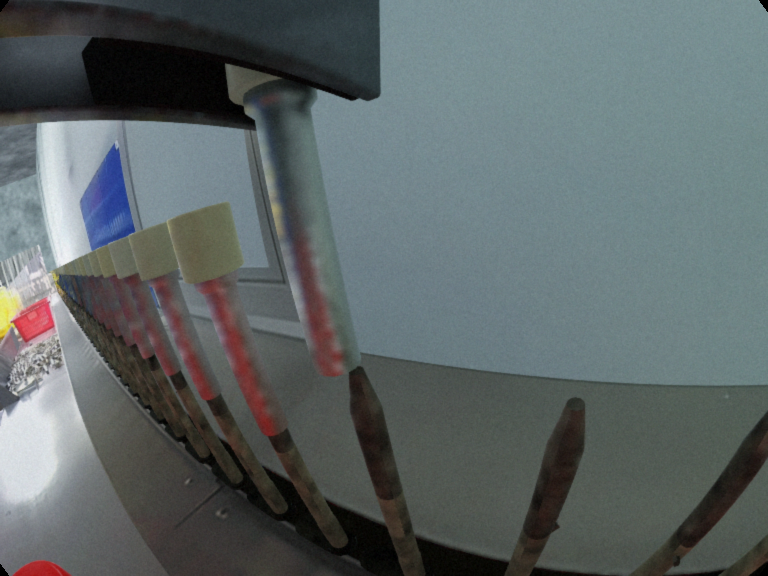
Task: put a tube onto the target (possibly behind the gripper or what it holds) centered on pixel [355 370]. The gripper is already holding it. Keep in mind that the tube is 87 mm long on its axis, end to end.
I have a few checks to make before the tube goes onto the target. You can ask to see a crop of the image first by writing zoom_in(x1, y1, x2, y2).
zoom_in(300, 240, 450, 390)
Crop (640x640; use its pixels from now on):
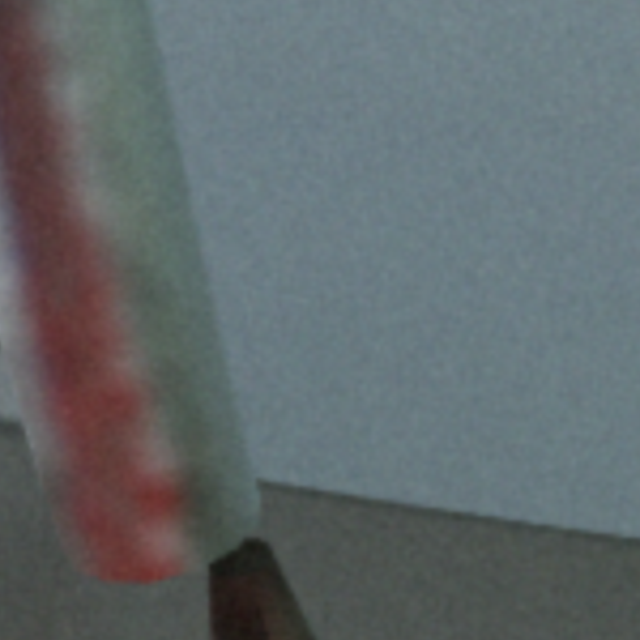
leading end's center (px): (161, 523)
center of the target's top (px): (238, 557)
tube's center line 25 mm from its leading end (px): (58, 121)
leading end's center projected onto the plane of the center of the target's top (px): (167, 547)

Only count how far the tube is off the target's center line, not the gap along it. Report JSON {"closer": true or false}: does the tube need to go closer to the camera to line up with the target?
{"closer": true}

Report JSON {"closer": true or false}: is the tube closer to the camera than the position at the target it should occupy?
{"closer": false}

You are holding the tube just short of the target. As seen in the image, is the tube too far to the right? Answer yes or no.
No

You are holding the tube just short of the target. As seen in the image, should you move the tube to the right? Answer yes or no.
Yes

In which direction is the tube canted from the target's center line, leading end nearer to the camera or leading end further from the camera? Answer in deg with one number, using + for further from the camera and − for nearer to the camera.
0
